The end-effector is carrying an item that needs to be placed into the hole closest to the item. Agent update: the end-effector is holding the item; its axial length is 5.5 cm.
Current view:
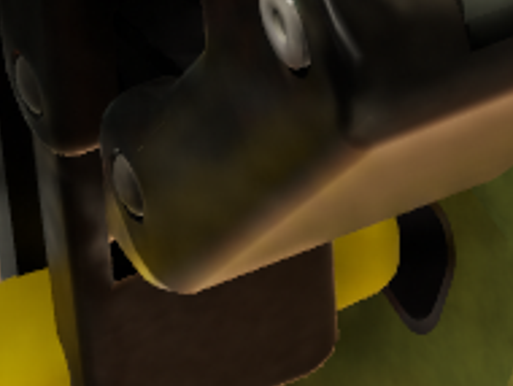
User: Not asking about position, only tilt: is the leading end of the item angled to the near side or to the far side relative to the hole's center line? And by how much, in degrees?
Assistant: 11° to the near side
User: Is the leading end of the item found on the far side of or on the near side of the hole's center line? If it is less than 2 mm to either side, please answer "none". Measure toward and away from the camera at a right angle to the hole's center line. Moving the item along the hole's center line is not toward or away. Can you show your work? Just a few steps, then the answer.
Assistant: Leading end at (382, 214), hole at (408, 245)
Gap along the axis ≈ 3.7 mm
Pushed straight in, it lands at (420, 209)
Its miss has a component of 16.7 px to the near side
Scale that way ≈ 5.8 px/mm
Offset = 16.7 / 5.8 = 2.9 mm
Answer: near side
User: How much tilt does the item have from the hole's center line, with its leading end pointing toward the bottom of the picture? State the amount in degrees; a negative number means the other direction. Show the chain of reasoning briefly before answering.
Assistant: Leading end at (382, 214)
30 mm back along its center line: (58, 338)
If it were straight, that would be at (63, 258)
The difference has a component of 79.7 px toward the bottom of the picture
At about 12.2 px/mm, that's 79.7 / 12.2 = 6.5 mm
Its rear end leans asin(6.5 / 30) = 13° that way, so its leading end points toward the top of the picture
Answer: -13
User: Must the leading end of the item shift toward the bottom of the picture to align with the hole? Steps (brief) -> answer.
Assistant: Leading end at (382, 214), hole at (408, 245)
Gap along the axis ≈ 3.7 mm
Pushed straight in, it lands at (420, 209)
Its miss has a component of 33.8 px toward the top of the picture
Scale that way ≈ 11.54 px/mm
Offset = 33.8 / 11.54 = 2.9 mm
Answer: yes
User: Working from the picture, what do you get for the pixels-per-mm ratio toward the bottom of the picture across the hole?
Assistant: 11.5
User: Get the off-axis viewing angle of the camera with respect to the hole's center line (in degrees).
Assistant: 60
